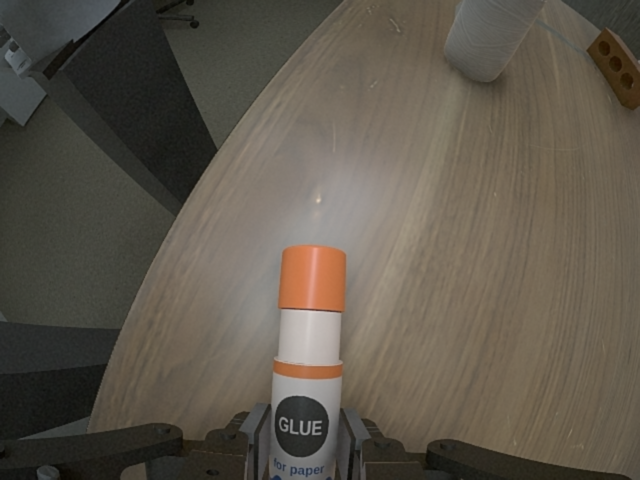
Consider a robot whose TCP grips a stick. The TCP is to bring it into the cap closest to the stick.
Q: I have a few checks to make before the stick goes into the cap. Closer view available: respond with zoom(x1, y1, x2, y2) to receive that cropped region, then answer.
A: zoom(190, 230, 440, 480)
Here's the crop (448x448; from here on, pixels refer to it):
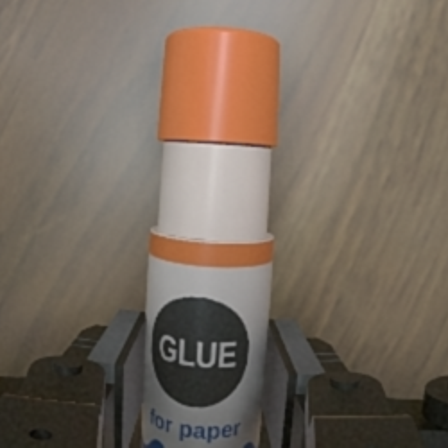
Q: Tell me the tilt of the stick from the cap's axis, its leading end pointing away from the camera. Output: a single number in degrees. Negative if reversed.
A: 0
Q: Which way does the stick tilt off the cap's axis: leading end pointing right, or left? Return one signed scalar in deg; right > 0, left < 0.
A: 0
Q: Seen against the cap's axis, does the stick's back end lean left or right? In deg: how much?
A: 0°
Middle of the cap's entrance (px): (217, 144)
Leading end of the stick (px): (217, 146)
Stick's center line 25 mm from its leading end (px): (210, 253)
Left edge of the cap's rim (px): (162, 140)
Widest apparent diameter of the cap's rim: 108 px
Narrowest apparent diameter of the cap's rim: 4 px
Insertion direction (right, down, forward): [0.05, -0.96, 0.27]
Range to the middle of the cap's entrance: 12.5 cm
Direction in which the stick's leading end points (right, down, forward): [0.06, -0.96, 0.27]
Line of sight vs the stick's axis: 88°
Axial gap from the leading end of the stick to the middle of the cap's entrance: 0.0006 m
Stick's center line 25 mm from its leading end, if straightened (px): (211, 253)
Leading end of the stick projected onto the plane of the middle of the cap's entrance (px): (217, 143)
